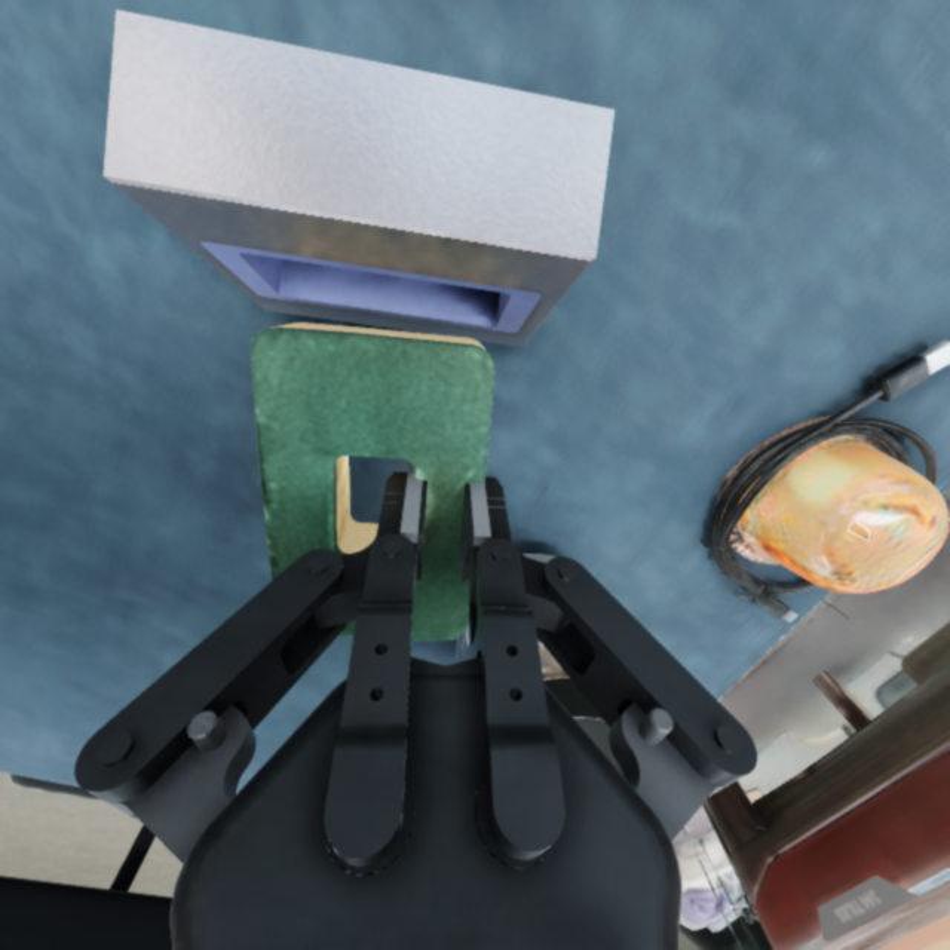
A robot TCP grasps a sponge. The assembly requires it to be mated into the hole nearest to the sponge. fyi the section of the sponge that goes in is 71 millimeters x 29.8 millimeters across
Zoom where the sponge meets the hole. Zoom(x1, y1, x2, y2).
zoom(120, 190, 630, 700)
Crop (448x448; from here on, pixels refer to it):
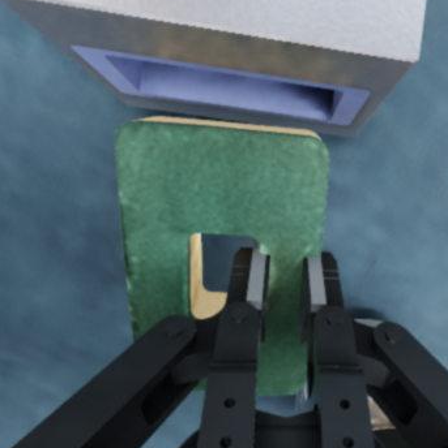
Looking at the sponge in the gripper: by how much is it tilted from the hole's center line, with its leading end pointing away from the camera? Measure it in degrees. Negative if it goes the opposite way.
-18
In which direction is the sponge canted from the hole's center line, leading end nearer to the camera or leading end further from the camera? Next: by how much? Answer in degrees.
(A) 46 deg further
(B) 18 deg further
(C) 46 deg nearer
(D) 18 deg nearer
D
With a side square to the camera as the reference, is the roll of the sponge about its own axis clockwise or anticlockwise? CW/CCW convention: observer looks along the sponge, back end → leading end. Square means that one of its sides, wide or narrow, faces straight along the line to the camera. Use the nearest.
Anticlockwise
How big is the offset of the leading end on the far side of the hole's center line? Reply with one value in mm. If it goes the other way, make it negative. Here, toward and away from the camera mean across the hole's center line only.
3.4
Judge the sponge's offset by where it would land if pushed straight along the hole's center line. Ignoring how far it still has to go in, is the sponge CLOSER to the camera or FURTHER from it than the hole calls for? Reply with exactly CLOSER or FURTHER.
FURTHER
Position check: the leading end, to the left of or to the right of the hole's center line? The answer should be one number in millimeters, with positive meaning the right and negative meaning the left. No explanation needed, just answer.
0.5
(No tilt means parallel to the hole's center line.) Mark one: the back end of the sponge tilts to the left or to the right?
right
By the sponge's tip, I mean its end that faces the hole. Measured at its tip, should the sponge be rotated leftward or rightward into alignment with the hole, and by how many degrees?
Rightward, 5°
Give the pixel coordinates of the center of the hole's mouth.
(233, 92)
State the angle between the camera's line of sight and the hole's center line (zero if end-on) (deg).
72 deg
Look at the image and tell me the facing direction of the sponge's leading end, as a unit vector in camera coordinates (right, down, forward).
[0.10, -0.93, -0.37]
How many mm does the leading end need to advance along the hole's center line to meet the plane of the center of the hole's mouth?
10.4 mm
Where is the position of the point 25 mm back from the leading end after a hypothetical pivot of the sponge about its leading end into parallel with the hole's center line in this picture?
(223, 194)
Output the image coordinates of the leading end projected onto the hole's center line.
(229, 122)
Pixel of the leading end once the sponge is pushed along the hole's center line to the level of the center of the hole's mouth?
(234, 95)
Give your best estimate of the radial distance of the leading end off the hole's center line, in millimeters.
3.4 mm
